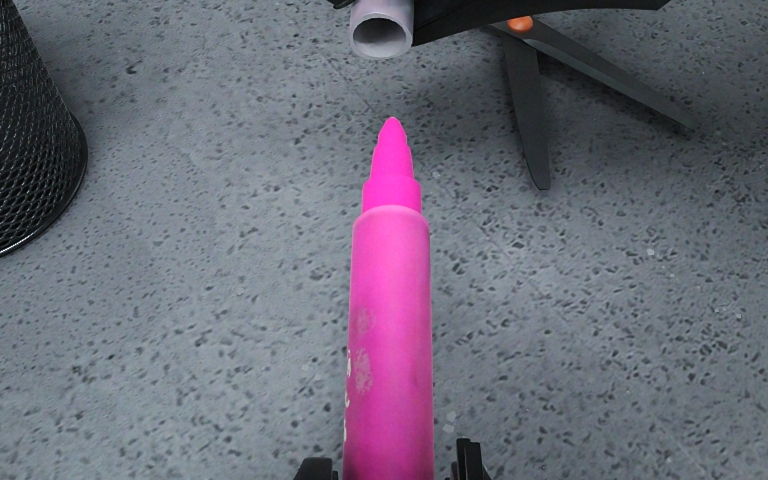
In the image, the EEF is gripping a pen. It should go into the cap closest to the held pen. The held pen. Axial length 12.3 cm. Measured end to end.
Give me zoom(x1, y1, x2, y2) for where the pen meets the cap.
zoom(280, 0, 570, 290)
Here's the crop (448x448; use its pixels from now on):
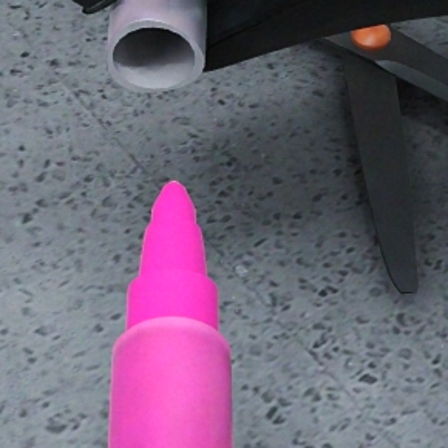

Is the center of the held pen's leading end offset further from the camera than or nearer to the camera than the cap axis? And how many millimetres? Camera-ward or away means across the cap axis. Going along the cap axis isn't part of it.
Nearer, 5 mm

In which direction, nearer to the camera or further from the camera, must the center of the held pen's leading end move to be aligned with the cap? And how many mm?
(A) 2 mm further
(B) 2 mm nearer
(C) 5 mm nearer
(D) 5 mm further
D

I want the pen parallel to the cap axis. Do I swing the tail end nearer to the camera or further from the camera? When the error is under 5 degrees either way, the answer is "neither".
neither

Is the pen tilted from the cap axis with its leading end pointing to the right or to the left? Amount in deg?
Left, 1.4 degrees
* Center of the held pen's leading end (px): [173, 183]
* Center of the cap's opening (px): [153, 58]
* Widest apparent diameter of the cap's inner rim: 82 px
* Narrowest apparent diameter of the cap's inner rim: 61 px
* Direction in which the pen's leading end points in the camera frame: [0.01, -0.89, 0.46]
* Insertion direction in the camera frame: [0.04, -0.86, 0.51]
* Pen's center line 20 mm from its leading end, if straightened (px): [168, 307]
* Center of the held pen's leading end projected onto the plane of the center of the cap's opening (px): [180, 34]
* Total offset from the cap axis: 6 mm
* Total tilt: 3.6 degrees
